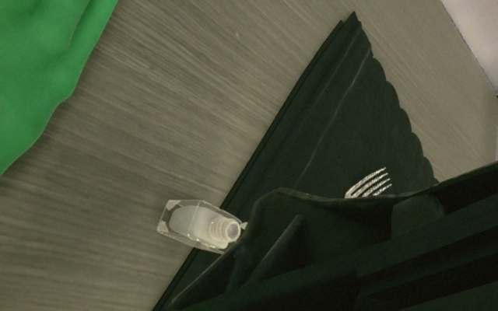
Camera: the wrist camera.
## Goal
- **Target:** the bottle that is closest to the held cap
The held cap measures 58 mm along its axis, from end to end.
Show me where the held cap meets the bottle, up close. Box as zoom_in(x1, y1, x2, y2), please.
zoom_in(200, 190, 300, 290)
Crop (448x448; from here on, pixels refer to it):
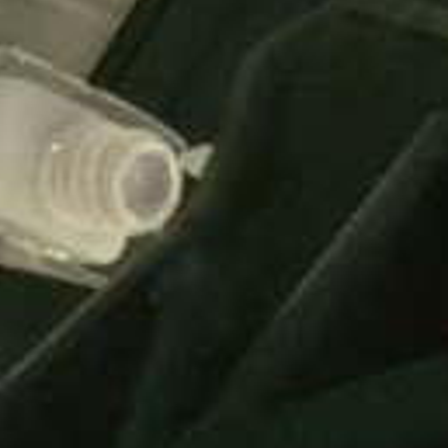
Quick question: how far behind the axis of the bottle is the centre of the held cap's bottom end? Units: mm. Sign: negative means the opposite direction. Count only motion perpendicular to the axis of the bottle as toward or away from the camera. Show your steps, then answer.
Leading end at x=188, y=160, bottle at x=149, y=184
Gap along the axis ≈ 1.5 mm
Pushed straight in, it lands at x=179, y=159
Its miss has a component of 26.9 px away from the viewer
Scale that way ≈ 6.7 px/mm
Offset = 26.9 / 6.7 = 4.0 mm
=> 4.0
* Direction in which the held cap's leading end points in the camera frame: [-0.55, 0.09, 0.83]
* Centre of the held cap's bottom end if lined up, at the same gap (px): x=158, y=185
